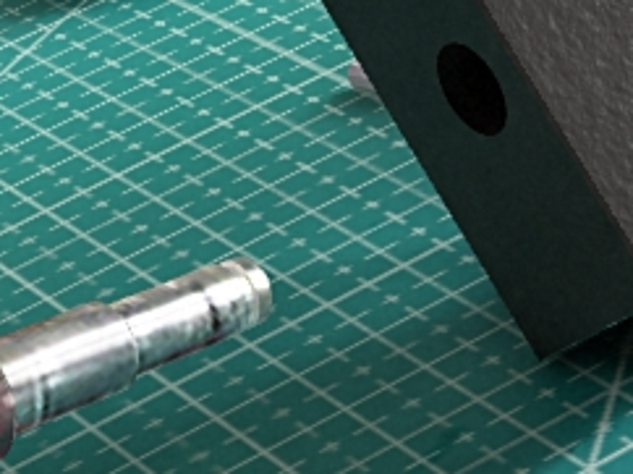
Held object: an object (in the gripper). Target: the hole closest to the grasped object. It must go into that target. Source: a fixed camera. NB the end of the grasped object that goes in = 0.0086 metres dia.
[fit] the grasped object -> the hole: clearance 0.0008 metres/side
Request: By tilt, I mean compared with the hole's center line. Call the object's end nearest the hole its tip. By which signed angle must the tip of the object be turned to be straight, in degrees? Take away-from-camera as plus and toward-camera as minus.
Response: -9°

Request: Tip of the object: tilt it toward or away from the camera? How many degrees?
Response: Toward, 9°

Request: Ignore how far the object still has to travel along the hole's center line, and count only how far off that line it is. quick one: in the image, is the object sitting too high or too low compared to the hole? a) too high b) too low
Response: b

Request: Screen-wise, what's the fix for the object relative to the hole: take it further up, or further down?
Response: Take it further up on the screen.

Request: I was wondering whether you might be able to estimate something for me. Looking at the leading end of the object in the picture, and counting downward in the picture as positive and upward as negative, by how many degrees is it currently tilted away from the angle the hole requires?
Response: +7°
